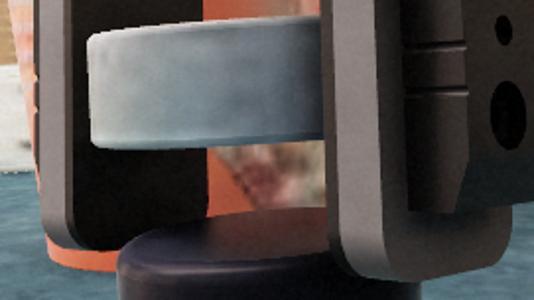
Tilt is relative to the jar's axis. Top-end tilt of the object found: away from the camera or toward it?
The top end is tilted 2.7° away from the camera.
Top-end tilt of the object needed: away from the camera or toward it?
The top end needs tilting 2.7° toward the camera.
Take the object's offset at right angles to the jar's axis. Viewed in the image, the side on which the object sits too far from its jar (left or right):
Right
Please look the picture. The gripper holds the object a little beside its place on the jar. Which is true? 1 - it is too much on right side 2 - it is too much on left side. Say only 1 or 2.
1
